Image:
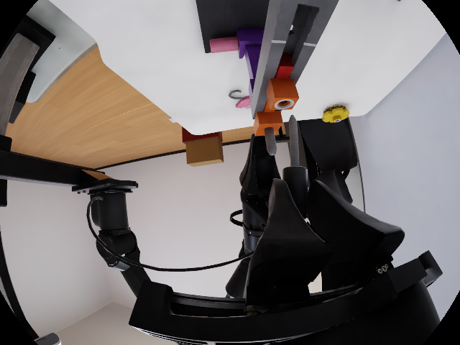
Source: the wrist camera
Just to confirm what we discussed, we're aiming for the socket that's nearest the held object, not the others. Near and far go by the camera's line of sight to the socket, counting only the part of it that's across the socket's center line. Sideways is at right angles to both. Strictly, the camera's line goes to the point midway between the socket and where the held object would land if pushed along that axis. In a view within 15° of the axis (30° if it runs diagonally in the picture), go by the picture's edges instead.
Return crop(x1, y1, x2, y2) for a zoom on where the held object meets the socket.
crop(250, 70, 350, 170)
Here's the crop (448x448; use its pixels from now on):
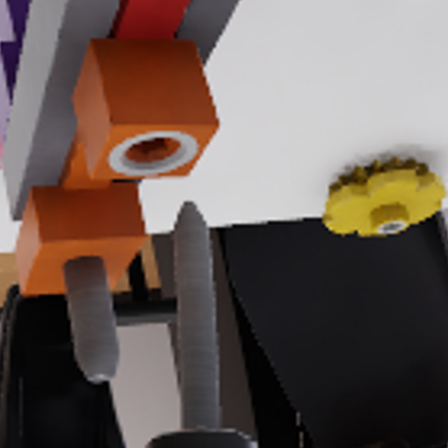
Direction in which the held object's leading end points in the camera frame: [0.05, -0.99, 0.16]
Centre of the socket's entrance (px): [153, 154]

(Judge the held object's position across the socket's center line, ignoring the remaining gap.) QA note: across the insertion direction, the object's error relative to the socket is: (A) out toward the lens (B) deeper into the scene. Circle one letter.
B
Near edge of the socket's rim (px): [149, 140]

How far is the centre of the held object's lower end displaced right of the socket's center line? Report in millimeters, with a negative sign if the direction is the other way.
3.8

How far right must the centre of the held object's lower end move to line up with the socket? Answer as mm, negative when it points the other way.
-3.8
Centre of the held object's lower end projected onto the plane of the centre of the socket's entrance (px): [179, 166]

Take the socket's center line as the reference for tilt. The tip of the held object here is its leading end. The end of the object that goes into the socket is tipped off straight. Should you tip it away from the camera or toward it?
toward

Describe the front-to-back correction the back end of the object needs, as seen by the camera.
Leaning away from the camera
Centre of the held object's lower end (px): [188, 202]
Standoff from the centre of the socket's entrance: 6.9 mm
